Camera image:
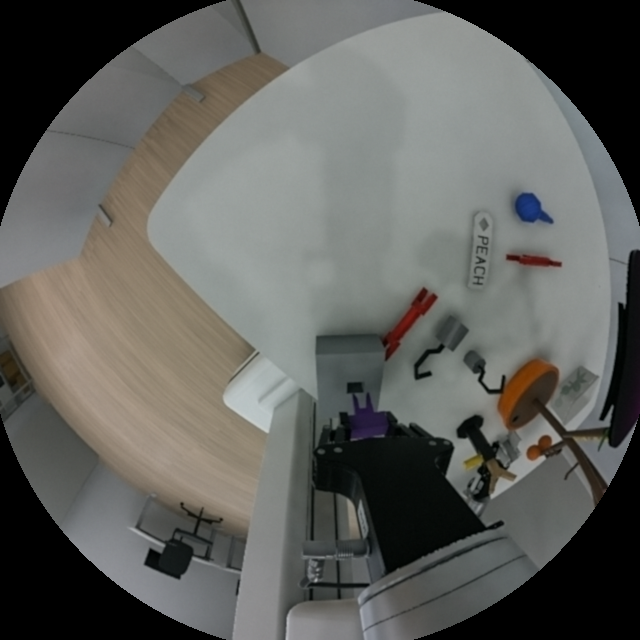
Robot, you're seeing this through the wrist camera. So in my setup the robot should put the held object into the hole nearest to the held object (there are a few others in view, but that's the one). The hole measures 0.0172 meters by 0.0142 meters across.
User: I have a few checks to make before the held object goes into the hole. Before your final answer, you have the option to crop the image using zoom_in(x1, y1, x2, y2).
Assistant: zoom_in(300, 360, 400, 460)
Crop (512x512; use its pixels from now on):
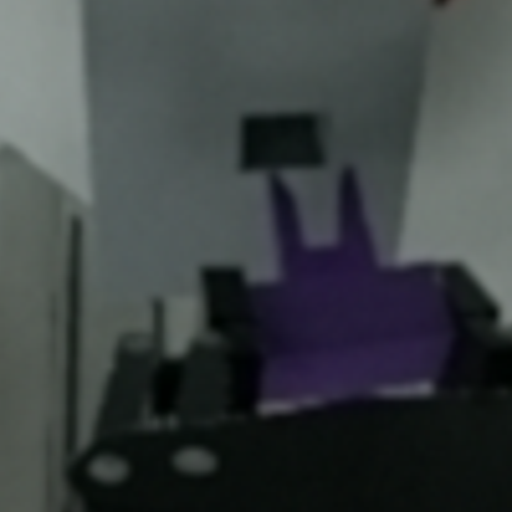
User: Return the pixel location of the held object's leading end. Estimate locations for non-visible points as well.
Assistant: (311, 194)
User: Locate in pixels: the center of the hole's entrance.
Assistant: (284, 142)
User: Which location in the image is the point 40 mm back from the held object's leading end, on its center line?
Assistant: (344, 355)
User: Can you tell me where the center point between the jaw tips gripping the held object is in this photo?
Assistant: (331, 318)
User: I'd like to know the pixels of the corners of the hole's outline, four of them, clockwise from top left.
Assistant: (240, 115), (332, 109), (326, 167), (238, 172)
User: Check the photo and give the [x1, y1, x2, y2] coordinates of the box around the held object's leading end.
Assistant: [267, 163, 353, 224]
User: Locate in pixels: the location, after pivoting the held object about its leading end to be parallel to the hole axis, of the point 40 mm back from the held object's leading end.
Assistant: (345, 354)
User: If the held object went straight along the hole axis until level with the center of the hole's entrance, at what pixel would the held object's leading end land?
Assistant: (304, 165)
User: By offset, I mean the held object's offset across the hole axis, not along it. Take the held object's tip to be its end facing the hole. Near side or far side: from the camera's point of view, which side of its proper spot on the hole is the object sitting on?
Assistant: Far side
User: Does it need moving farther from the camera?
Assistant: No.
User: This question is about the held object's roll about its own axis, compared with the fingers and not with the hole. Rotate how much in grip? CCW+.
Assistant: -9°
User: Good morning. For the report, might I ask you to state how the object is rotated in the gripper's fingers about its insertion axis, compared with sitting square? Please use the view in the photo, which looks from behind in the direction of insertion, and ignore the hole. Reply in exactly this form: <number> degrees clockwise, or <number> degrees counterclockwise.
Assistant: 9 degrees counterclockwise
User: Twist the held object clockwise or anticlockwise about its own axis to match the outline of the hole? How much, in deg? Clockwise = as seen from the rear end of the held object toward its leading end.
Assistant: clockwise, 4°
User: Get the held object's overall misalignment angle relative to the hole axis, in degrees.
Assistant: 0°
